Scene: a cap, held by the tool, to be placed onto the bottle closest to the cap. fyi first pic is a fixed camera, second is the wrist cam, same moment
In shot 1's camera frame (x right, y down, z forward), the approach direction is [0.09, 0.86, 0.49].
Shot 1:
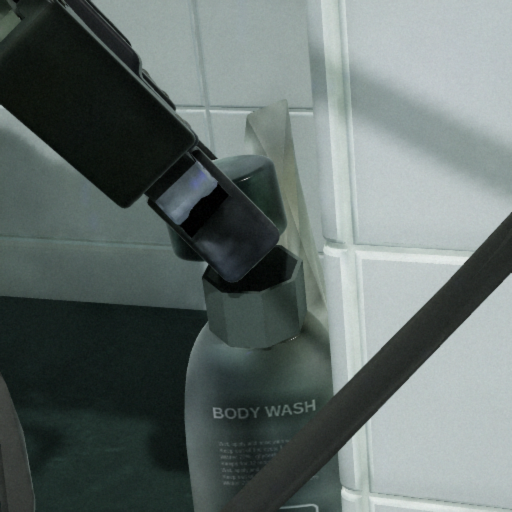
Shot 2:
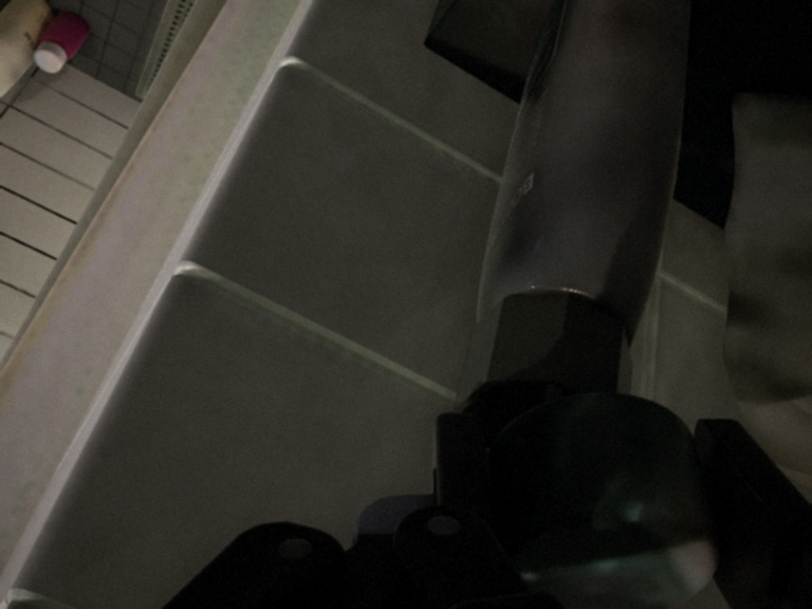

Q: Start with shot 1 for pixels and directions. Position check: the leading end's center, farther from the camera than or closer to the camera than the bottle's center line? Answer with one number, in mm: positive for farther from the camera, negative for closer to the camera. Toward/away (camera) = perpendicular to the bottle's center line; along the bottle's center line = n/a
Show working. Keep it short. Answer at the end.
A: Shot 1: leading end at (231, 242), bottle at (252, 267)
Shot 2: leading end at (587, 452), bottle at (539, 429)
Let g be the gap along the axis, d the offset away from shot 1's camera, and s the offset to the right in shot 1
s ≈ -5.6 mm
In shot 1 it looks 8.6 mm out along the axis: 0.86 g + 0.5 d = 8.6
In shot 2 it looks 8.6 mm across the axis (right is positive): 0.98 d - 0.19 s = 8.6
Solving: g = 5.5 mm, d = 7.7 mm
=> 7.7

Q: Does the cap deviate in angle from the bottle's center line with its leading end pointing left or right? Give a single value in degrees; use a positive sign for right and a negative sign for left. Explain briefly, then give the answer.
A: Leading end at (231, 242)
10 mm back along its center line: (223, 212)
If it were straight, that would be at (227, 214)
The difference has a component of 3.7 px left
At about 3.24 px/mm, that's 3.7 / 3.24 = 1.1 mm
Its tail end leans asin(1.1 / 10) = 6° that way, so its leading end points right
=> 6

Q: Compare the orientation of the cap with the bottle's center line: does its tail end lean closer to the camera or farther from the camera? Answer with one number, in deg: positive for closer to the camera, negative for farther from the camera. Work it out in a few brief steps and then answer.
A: If it were straight, the cap would be seen about 61° from end-on
It's seen about 73° from end-on
Its tail end leans 73 - 61 = 12° farther from the camera, so its leading end points closer to the camera
=> -12

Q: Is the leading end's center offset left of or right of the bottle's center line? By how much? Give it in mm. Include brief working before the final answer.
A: Leading end at (231, 242), bottle at (252, 267)
Gap along the axis ≈ 5.5 mm
Pushed straight on, it lands at (232, 257)
Its miss has a component of 18.0 px left
Scale that way ≈ 3.21 px/mm
Offset = 18.0 / 3.21 = 5.6 mm
=> Left, 5.6 mm

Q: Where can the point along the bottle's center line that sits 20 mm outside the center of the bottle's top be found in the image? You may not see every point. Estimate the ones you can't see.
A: (245, 210)

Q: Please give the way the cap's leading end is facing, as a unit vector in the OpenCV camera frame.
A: [0.22, 0.92, 0.31]

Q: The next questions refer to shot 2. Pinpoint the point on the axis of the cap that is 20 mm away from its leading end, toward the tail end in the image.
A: (603, 558)

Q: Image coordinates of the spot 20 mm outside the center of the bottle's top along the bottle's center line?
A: (524, 529)

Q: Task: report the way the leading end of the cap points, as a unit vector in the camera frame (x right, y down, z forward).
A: [0.00, -0.72, 0.69]

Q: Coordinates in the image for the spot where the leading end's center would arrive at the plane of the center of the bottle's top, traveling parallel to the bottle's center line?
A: (590, 425)
